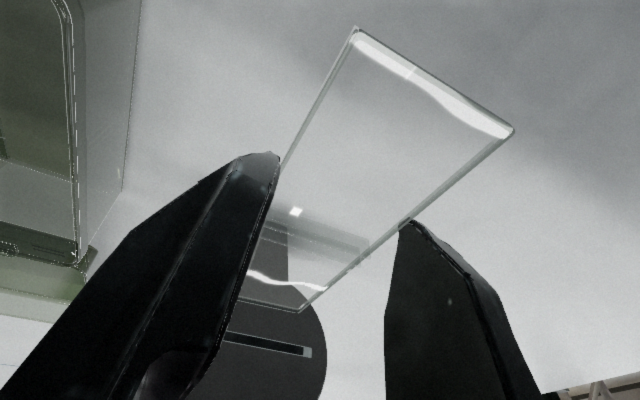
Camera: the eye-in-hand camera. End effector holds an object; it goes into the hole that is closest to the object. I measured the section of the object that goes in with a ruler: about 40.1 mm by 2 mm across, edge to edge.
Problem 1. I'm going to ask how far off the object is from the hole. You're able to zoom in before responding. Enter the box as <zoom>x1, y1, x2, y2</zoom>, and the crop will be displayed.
<zoom>130, 10, 500, 380</zoom>
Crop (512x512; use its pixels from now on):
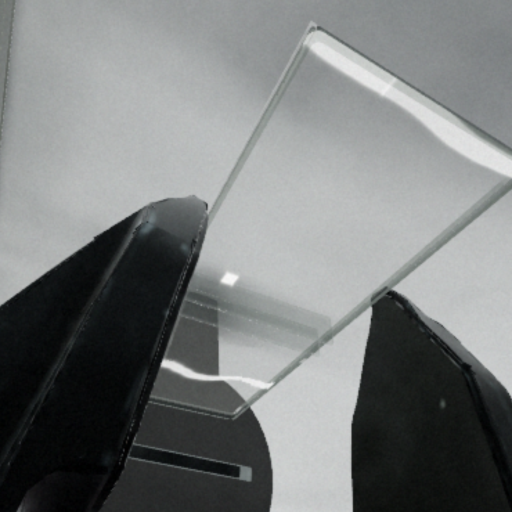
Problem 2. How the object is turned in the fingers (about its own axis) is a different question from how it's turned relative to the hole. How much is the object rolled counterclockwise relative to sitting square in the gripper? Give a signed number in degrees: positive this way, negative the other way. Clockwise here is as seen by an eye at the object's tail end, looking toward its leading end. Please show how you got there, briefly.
Across its leading end, its midline runs from [112, 391] to [232, 417]
Square in the fingers, that would run from [115, 383] to [231, 425]
So it's rolled about 8° counterclockwise
Answer: 8
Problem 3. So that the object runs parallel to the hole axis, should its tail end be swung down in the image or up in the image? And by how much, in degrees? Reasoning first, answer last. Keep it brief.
Leading end at [175, 405]
50 mm back along its center line: [245, 324]
If it were straight, that would be at [250, 317]
The difference has a component of 8.7 px down in the image
At about 3.38 px/mm, that's 8.7 / 3.38 = 2.6 mm
Its tail end leans asin(2.6 / 50) = 3° that way, so its leading end points up in the image
Answer: Up, 3 degrees
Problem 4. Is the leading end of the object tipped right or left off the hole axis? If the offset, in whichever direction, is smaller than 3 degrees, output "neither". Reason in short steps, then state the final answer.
Leading end at [175, 405]
50 mm back along its center line: [245, 324]
If it were straight, that would be at [250, 317]
The difference has a component of 5.1 px left
At about 3.99 px/mm, that's 5.1 / 3.99 = 1.3 mm
Its tail end leans asin(1.3 / 50) = 1° that way, so its leading end points right
Answer: neither
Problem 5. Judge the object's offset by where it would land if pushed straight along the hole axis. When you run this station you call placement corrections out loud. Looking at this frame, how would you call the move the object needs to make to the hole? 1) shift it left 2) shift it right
2
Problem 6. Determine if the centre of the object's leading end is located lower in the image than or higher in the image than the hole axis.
Higher
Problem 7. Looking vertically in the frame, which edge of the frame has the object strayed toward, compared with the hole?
The top edge
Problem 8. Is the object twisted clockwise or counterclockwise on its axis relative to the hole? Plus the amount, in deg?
Counterclockwise, 1 degree
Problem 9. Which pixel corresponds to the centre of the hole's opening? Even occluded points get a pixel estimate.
[179, 460]
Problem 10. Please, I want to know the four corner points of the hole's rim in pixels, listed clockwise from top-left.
[113, 440], [240, 466], [239, 478], [110, 453]
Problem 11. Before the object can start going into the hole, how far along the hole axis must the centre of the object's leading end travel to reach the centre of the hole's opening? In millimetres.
7.7 mm
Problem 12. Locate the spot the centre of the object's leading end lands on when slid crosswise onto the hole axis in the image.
[189, 451]
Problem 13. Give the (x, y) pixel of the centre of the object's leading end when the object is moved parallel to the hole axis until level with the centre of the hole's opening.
[167, 415]
